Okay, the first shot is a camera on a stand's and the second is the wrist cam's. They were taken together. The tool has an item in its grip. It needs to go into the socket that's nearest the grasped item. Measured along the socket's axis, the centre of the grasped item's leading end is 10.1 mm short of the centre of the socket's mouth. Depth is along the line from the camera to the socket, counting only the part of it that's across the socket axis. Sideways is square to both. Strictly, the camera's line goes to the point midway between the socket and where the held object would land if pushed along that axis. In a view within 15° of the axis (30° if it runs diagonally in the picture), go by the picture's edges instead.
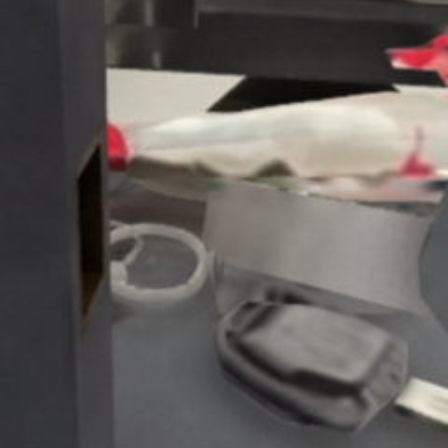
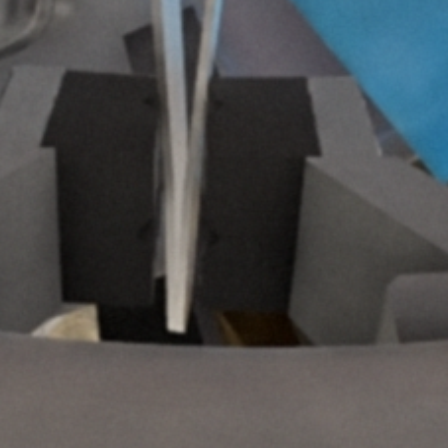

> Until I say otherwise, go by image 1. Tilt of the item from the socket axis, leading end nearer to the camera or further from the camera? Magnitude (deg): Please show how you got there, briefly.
If it were straight, the item would be seen about 86° from end-on
It's seen about 64° from end-on
Its back end leans 86 - 64 = 22° nearer to the camera, so its leading end points further from the camera
So: further, 22°

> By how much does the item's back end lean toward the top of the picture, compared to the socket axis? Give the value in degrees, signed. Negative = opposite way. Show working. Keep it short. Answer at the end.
Leading end at [209, 216]
10 mm back along its center line: [303, 237]
If it were straight, that would be at [311, 224]
The difference has a component of 14.1 px toward the bottom of the picture
At about 10.49 px/mm, that's 14.1 / 10.49 = 1.3 mm
Its back end leans asin(1.3 / 10) = 7° that way, so its leading end points toward the top of the picture
So: -7

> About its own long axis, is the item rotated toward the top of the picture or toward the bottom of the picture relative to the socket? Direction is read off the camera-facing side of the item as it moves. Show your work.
Across its leading end, its midline runs from [204, 248] to [214, 184]
Matched to the socket, that would run from [209, 245] to [208, 186]
So it's rolled about 21° toward the top of the picture
So: up

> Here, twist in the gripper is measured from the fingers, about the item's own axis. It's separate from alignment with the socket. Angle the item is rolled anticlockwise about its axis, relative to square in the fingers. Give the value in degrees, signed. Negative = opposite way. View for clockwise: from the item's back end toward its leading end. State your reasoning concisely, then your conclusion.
Across its leading end, its midline runs from [204, 248] to [214, 184]
Square in the fingers, that would run from [206, 248] to [212, 184]
So it's rolled about 7° clockwise
So: -7

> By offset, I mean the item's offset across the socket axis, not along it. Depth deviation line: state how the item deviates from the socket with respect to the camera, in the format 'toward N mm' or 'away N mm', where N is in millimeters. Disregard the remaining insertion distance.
away 6.9 mm

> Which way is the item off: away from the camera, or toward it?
away
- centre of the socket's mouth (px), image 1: [91, 230]
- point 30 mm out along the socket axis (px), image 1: [426, 256]
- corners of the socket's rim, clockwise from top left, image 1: [100, 141], [103, 273], [83, 321], [77, 178]
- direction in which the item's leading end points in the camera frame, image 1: [-0.88, -0.20, 0.43]
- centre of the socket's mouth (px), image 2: [262, 339]
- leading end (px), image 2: [180, 315]
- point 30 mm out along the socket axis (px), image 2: [173, 210]
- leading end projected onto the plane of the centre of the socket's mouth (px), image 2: [209, 352]
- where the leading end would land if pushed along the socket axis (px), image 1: [108, 208]
